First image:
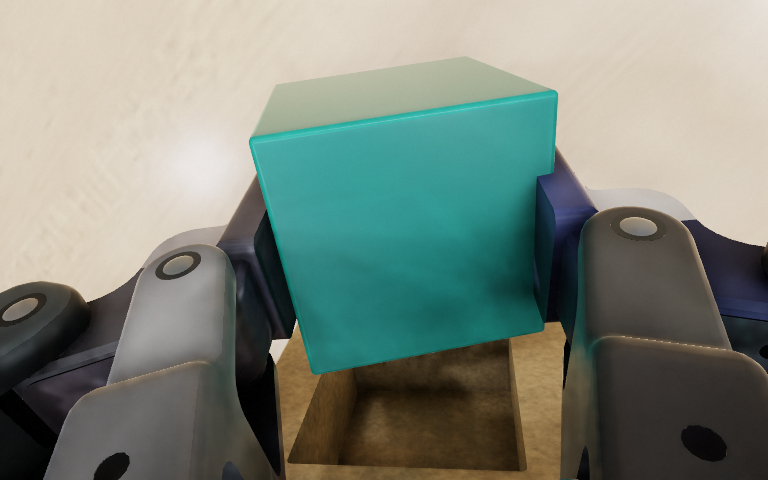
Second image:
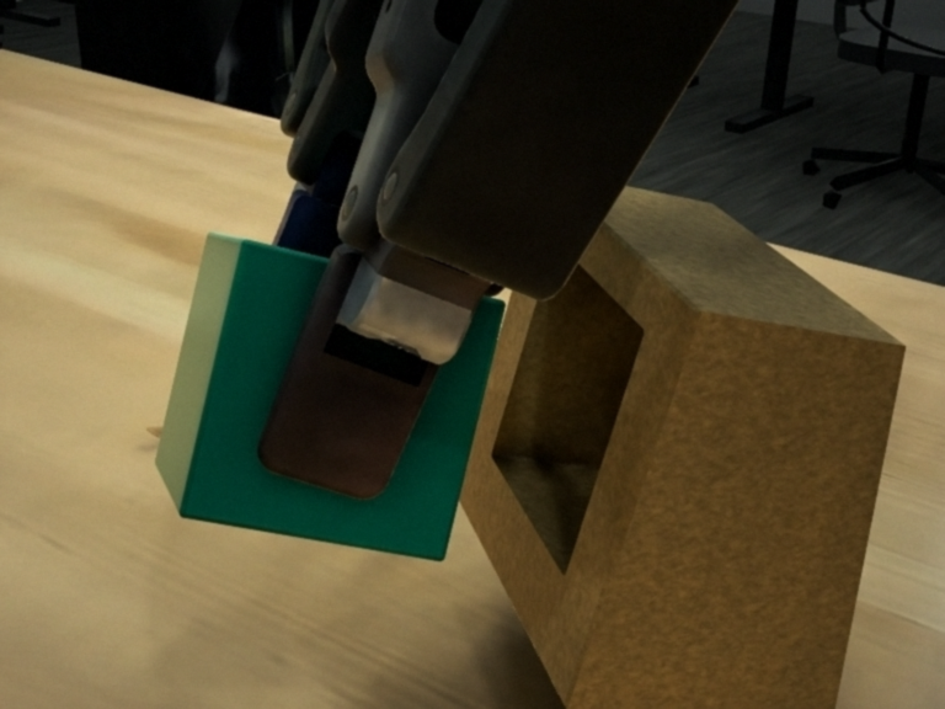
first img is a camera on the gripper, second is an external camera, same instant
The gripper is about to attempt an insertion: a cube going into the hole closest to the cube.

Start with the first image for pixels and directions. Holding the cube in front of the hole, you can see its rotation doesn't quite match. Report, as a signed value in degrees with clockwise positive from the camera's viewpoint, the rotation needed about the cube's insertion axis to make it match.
+16 degrees

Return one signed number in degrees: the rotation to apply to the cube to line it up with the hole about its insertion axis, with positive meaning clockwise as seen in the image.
16

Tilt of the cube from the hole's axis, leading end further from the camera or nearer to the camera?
Further

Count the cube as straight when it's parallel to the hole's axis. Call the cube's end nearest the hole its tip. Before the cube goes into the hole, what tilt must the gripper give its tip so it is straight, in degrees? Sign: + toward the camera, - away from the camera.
+4°

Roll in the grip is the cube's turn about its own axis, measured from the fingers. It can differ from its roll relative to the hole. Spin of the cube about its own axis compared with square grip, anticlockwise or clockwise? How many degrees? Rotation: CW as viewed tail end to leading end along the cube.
Anticlockwise, 10°

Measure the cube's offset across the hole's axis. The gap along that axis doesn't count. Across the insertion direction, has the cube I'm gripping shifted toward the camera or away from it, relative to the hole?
It has shifted away from the camera.

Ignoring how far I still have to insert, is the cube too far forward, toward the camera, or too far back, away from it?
It's too far back.
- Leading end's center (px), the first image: [409, 287]
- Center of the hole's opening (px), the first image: [413, 379]
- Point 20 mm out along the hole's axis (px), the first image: [401, 309]
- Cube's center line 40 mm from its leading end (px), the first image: [389, 111]
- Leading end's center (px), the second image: [438, 413]
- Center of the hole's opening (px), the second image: [559, 400]
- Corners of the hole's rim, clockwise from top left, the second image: [555, 237], [644, 331], [564, 579], [490, 455]
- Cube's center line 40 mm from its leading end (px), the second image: [220, 367]
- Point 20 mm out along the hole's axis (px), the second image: [457, 385]
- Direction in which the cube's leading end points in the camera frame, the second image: [0.92, 0.21, 0.32]
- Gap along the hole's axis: 2.15 cm
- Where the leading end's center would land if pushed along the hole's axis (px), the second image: [548, 427]
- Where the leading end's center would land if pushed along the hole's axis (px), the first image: [420, 361]

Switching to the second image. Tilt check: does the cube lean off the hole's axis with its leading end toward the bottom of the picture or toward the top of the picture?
Down

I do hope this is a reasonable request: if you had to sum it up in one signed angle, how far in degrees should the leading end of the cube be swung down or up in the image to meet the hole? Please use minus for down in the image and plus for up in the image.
+4°

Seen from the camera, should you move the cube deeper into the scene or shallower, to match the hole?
Shallower
